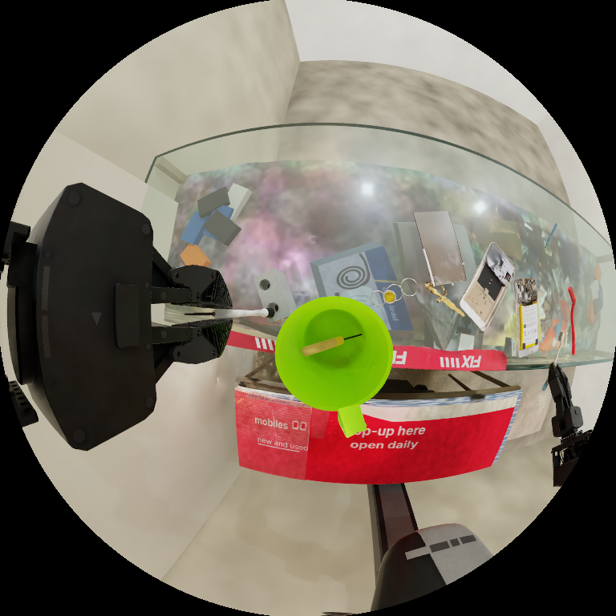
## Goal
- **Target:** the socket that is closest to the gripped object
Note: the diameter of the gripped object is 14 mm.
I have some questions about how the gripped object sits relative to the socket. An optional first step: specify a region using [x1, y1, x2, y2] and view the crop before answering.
[220, 250, 320, 350]
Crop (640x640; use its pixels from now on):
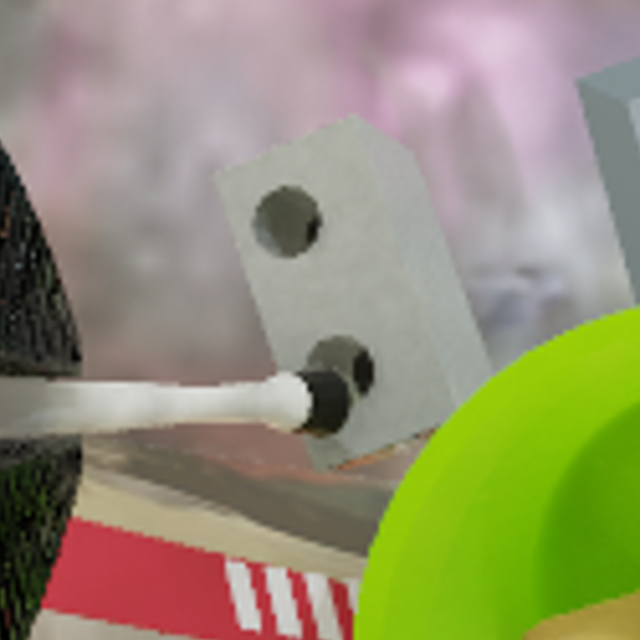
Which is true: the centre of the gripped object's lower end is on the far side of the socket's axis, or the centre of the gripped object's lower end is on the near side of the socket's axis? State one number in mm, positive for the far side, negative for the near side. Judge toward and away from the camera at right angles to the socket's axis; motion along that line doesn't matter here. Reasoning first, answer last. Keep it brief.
Leading end at (323, 401), socket at (338, 372)
Gap along the axis ≈ 17.3 mm
Pushed straight in, it lands at (349, 400)
Its miss has a component of 9.7 px to the near side
Scale that way ≈ 4.51 px/mm
Offset = 9.7 / 4.51 = 2.2 mm
=> -2.2
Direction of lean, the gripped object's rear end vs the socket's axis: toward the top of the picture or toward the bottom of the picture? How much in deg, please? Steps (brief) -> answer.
Leading end at (323, 401)
50 mm back along its center line: (162, 405)
If it were straight, that would be at (229, 406)
The difference has a component of 2.8 px toward the top of the picture
At about 6.09 px/mm, that's 2.8 / 6.09 = 0.5 mm
Its rear end leans asin(0.5 / 50) = 1° that way, so its leading end points toward the bottom of the picture
=> up, 1°
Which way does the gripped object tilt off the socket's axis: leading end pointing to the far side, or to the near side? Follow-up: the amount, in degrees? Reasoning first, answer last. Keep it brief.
If it were straight, the gripped object would be seen about 18° from end-on
It's seen about 33° from end-on
Its rear end leans 33 - 18 = 15° to the far side, so its leading end points to the near side
=> near side, 15°
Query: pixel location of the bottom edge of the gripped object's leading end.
(324, 437)
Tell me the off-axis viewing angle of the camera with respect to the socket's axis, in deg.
17°
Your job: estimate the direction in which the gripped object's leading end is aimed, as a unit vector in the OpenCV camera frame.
[0.39, 0.01, 0.92]
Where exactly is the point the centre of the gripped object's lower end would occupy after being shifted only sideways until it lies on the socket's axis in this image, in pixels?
(312, 372)
